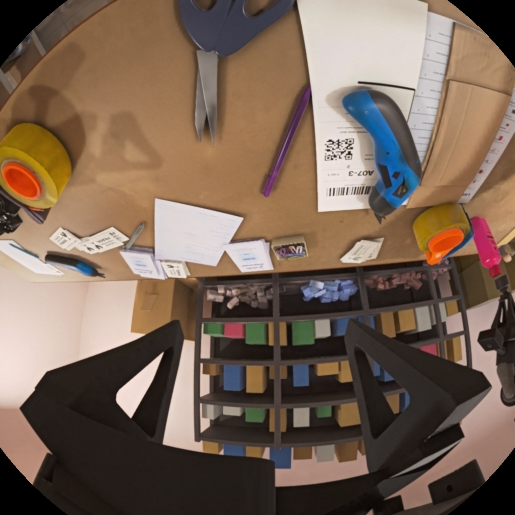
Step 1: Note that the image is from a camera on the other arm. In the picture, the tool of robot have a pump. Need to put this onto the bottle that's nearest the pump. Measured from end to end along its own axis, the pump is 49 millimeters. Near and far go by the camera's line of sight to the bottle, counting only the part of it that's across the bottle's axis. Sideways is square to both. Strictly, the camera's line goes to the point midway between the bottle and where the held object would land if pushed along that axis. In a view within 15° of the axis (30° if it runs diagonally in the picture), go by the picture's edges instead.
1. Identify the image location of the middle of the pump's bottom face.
(500, 277)

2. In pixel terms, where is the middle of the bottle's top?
(496, 275)

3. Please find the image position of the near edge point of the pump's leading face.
(500, 277)

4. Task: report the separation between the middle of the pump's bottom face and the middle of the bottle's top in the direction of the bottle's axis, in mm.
5.6

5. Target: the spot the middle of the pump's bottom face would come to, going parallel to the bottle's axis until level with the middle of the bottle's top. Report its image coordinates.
(499, 274)

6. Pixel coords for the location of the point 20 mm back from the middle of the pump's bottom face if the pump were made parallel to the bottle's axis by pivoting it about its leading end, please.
(502, 286)
